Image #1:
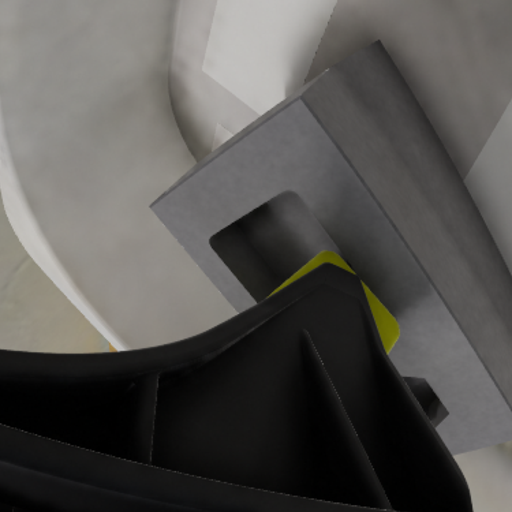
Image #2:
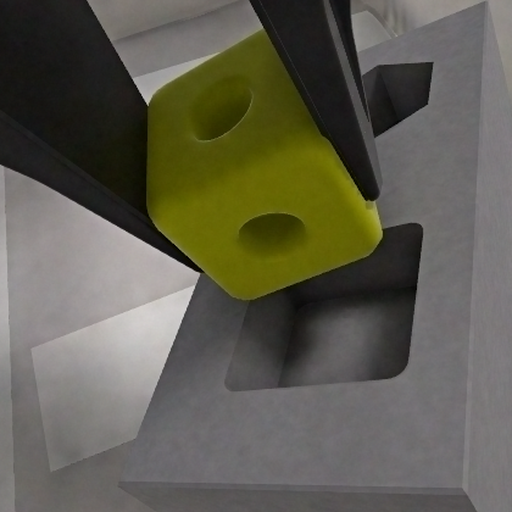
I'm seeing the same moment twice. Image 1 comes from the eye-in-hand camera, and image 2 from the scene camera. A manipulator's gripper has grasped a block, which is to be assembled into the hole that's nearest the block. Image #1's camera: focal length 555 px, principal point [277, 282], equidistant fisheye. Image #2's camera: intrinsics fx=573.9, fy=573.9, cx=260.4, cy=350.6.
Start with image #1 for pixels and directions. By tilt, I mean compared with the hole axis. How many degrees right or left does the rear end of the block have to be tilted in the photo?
12.2° right.
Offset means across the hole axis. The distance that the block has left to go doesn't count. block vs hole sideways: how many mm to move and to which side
21.0 mm, left
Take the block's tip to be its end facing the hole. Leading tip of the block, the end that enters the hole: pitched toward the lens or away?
Away
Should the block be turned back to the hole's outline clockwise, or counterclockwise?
clockwise
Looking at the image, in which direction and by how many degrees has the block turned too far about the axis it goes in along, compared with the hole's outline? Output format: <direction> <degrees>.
counterclockwise 13.8
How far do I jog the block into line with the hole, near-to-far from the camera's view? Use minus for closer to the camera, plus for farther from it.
-4.8 mm
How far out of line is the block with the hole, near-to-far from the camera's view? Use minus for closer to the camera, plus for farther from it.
+4.8 mm
